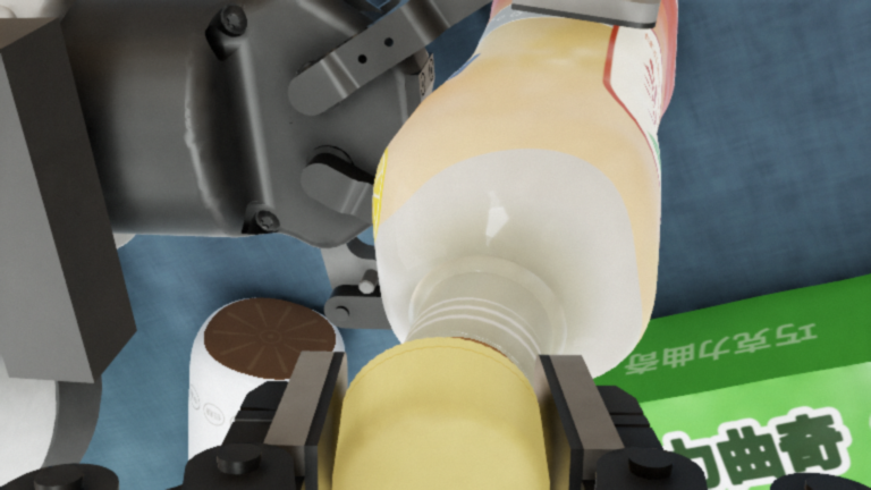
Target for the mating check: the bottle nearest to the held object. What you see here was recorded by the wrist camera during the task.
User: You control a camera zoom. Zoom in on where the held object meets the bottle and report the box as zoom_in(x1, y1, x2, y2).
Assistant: zoom_in(260, 100, 650, 490)
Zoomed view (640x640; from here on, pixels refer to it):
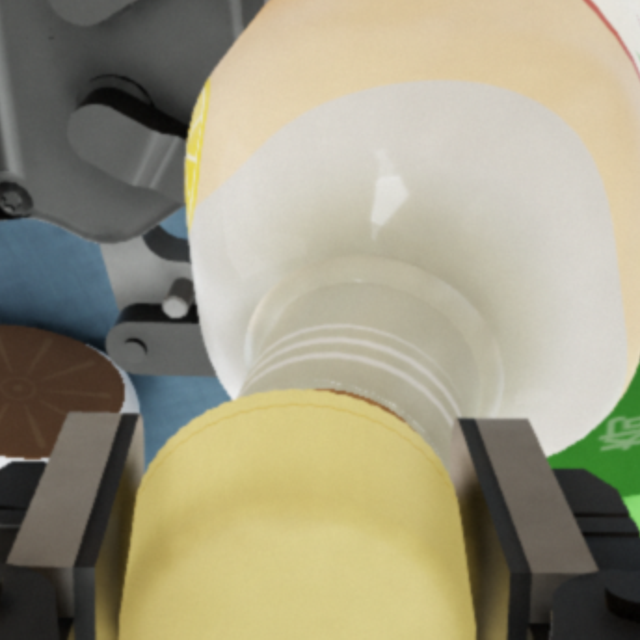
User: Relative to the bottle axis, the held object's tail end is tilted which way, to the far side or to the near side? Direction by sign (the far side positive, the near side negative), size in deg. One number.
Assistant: -8
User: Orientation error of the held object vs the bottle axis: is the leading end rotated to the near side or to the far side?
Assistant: Far side
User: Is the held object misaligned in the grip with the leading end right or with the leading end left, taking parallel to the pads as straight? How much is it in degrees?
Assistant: 0 deg
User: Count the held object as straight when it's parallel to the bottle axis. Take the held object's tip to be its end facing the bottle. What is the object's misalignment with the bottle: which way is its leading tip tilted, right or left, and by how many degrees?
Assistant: Left, 11 degrees
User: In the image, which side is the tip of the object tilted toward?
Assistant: Left
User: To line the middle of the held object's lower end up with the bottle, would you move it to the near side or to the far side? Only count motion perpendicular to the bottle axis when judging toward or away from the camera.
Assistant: Far side
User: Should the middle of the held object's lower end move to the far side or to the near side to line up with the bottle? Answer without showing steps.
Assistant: Far side
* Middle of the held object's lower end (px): (296, 529)
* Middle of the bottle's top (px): (334, 479)
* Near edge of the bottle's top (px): (367, 384)
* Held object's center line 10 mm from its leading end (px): (296, 595)
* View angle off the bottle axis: 40 deg
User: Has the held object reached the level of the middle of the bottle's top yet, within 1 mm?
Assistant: No
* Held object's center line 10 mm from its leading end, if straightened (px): (271, 600)
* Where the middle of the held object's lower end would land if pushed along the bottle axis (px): (334, 421)
